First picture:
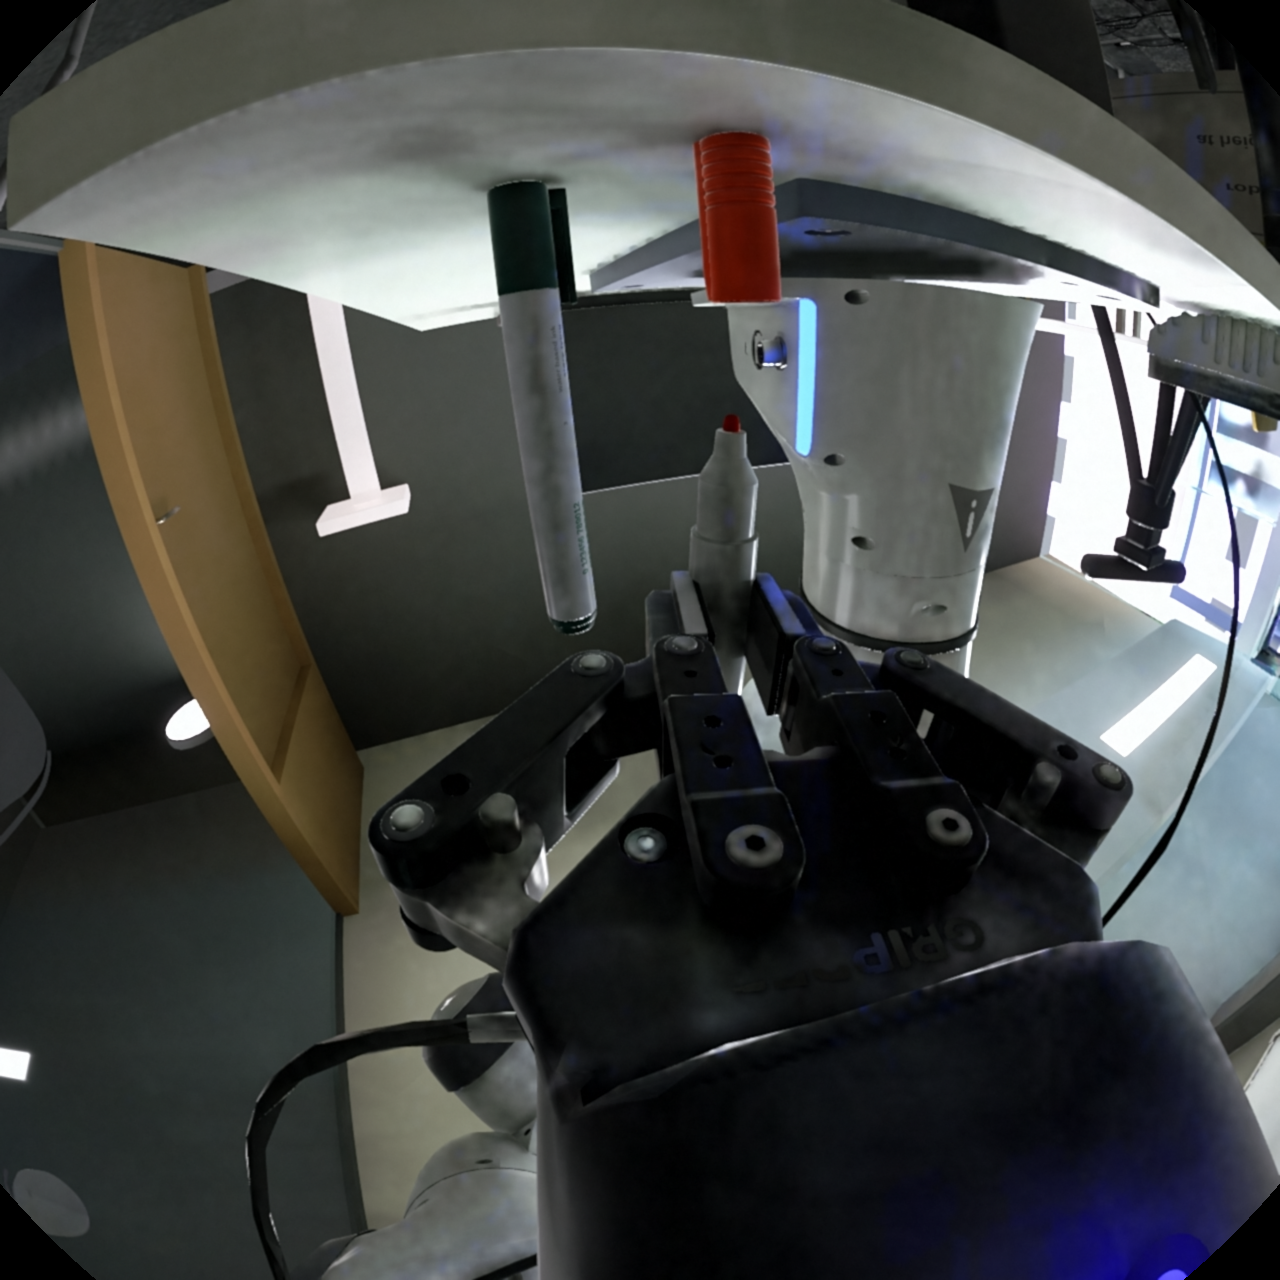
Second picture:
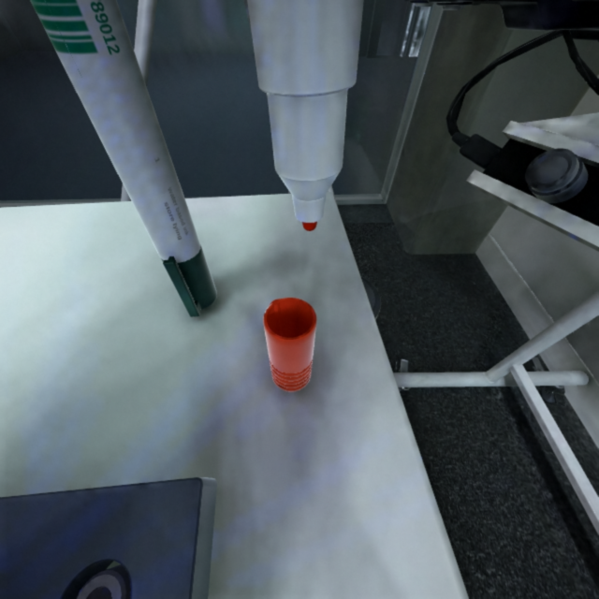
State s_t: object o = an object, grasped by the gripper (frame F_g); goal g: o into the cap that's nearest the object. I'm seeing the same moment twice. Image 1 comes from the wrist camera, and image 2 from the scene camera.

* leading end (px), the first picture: (732, 414)
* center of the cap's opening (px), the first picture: (746, 301)
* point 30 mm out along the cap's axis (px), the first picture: (752, 418)
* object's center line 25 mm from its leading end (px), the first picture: (726, 512)
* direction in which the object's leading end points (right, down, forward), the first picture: [0.00, -0.84, -0.54]
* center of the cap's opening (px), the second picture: (290, 317)
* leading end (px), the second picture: (309, 229)
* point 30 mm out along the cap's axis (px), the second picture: (288, 244)
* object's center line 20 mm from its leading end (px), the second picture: (308, 145)
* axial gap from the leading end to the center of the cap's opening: 27.2 mm
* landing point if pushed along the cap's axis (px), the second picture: (306, 295)
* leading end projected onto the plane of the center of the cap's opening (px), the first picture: (724, 300)
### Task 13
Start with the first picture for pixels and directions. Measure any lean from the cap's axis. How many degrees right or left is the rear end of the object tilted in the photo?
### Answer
6° left.
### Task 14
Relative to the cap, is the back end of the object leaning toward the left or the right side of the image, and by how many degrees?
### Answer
Toward the left side, 6 degrees
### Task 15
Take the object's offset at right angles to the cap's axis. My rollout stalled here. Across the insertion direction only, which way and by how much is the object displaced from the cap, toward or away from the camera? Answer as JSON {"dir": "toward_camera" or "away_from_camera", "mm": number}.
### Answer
{"dir": "toward_camera", "mm": 9.2}
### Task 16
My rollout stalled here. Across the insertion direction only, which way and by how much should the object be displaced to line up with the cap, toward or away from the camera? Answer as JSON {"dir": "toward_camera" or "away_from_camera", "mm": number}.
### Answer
{"dir": "away_from_camera", "mm": 9.2}
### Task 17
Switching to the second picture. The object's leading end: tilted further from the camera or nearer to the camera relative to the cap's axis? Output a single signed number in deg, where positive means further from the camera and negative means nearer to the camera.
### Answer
-5
